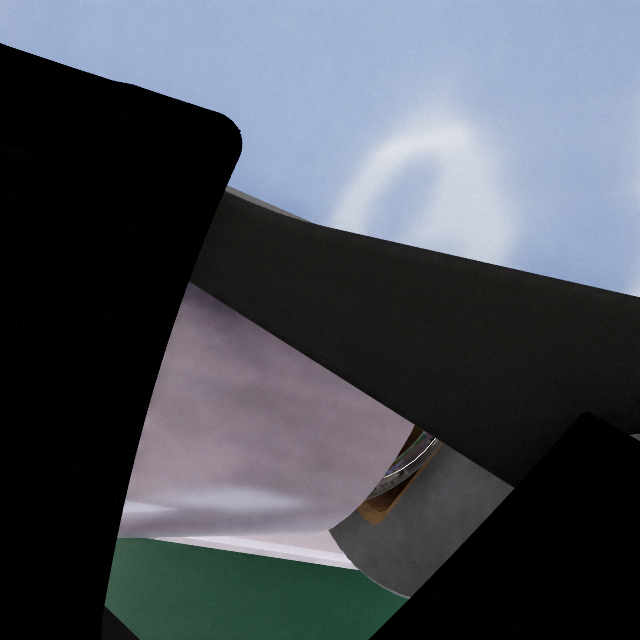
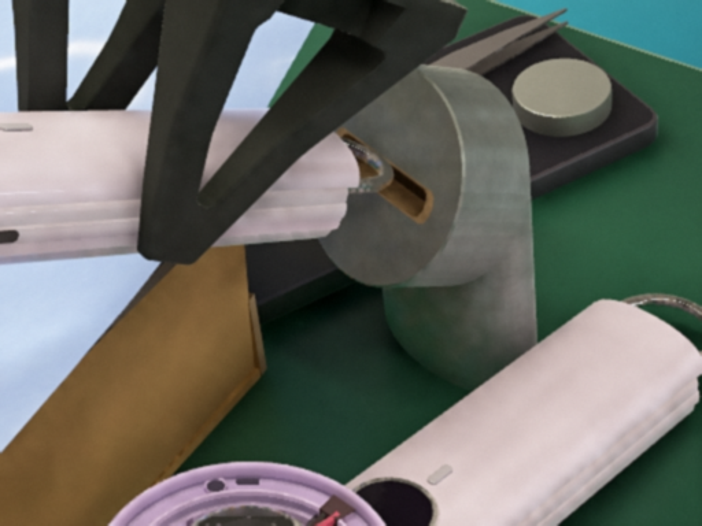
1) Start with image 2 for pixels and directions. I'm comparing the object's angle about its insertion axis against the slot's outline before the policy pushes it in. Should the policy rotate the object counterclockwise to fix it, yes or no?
No.
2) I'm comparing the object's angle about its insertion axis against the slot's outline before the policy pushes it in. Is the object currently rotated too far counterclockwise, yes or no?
Yes.
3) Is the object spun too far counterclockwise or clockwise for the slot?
Counterclockwise
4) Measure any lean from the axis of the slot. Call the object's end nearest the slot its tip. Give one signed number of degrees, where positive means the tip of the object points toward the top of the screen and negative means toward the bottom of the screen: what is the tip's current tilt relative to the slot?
4
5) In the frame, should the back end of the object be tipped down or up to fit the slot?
up
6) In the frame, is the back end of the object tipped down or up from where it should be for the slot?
down
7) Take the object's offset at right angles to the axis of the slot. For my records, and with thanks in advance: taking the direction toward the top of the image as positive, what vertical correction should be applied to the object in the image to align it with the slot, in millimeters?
-4.0 mm
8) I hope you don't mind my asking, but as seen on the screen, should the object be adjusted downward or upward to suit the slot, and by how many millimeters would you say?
Downward, 4.0 mm
